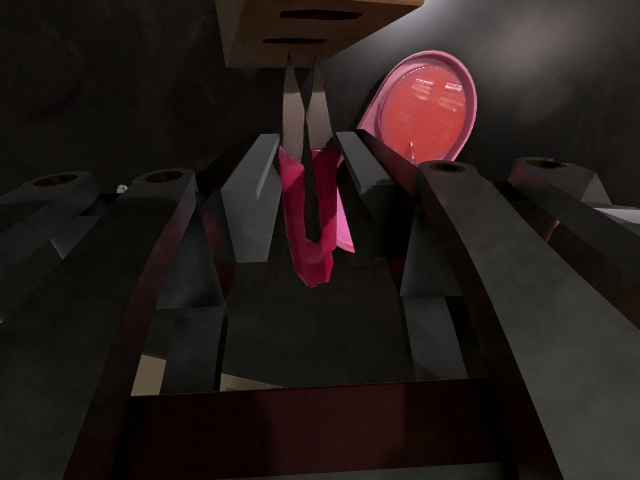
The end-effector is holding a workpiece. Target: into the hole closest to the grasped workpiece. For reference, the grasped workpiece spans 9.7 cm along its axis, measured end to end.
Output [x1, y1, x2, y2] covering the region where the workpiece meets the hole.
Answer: [170, 20, 400, 250]
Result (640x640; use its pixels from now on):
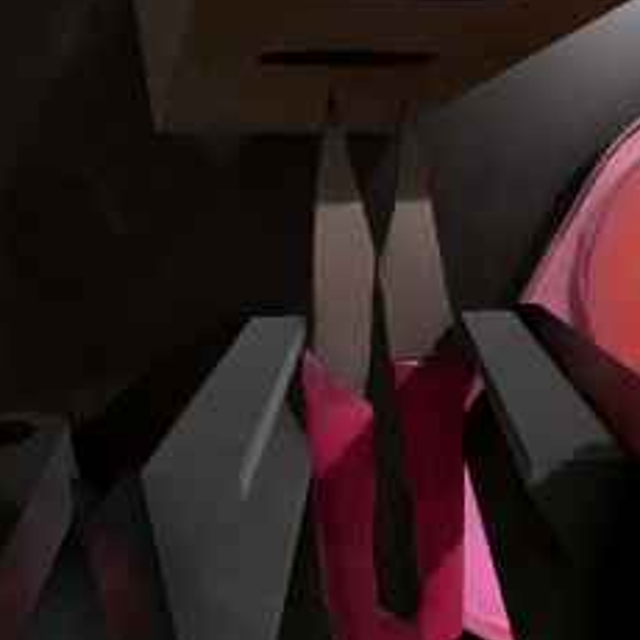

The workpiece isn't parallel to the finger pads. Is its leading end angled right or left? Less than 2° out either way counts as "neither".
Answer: neither

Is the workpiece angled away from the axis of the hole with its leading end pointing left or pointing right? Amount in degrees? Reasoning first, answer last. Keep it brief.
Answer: Leading end at [366, 90]
50 mm back along its center line: [390, 476]
If it were straight, that would be at [393, 475]
The difference has a component of 2.5 px left
At about 6.48 px/mm, that's 2.5 / 6.48 = 0.4 mm
Its back end leans asin(0.4 / 50) = 0° that way
=> 0°

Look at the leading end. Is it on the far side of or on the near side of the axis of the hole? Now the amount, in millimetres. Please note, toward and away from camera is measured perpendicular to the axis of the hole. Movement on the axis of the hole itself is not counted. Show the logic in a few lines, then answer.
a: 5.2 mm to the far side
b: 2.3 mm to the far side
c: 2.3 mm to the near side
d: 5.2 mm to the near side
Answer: Leading end at [366, 90], hole at [350, 58]
Gap along the axis ≈ 3.0 mm
Pushed straight in, it lands at [364, 62]
Its miss has a component of 4.8 px to the far side
Scale that way ≈ 2.09 px/mm
Offset = 4.8 / 2.09 = 2.3 mm
=> b

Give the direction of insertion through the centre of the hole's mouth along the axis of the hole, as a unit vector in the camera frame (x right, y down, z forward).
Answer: [-0.06, -0.91, -0.41]

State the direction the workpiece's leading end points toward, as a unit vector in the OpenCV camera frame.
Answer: [-0.05, -0.92, -0.40]
